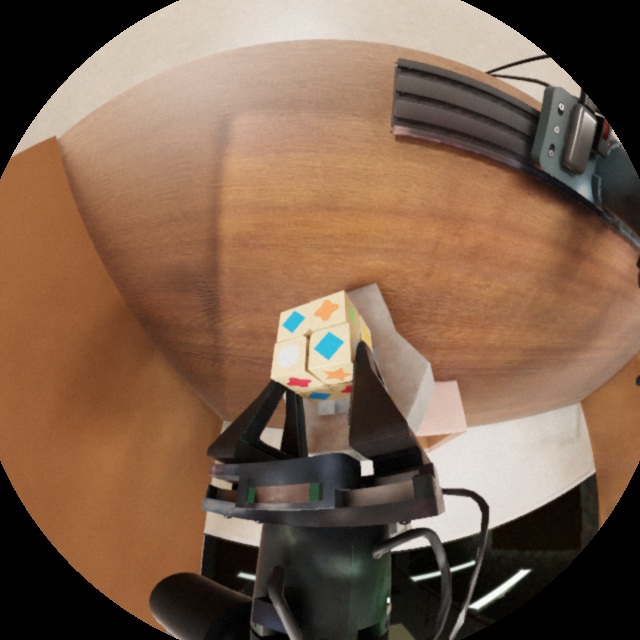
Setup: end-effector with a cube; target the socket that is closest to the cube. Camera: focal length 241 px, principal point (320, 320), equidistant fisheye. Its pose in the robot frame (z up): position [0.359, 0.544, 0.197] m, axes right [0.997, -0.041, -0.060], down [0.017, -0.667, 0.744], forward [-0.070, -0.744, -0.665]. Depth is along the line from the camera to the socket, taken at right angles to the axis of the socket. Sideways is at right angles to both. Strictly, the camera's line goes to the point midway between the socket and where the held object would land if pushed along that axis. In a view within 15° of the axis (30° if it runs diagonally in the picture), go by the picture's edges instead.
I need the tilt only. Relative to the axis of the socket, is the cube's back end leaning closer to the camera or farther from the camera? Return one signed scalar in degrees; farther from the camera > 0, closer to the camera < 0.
-4
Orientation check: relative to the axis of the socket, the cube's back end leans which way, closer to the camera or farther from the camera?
closer
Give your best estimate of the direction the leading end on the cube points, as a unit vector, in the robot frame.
[0.43, -0.90, -0.09]
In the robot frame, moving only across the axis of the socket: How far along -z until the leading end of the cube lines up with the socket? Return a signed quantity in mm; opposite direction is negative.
-1.9
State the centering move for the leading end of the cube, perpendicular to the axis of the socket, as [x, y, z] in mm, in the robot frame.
[-3.2, -1.5, 1.9]
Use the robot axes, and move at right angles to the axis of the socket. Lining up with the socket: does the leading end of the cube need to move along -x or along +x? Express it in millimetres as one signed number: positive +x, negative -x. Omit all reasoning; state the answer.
-3.2
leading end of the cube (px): (342, 366)
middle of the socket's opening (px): (348, 381)
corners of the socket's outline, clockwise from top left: (321, 360), (376, 347), (381, 406), (317, 415)
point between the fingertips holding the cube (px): (326, 358)
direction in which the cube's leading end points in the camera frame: [0.47, 0.54, 0.70]
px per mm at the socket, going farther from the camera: 1.0
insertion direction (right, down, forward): [0.47, 0.61, 0.64]
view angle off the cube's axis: 34°
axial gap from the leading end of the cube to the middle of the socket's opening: 19.9 mm
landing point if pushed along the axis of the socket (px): (352, 378)
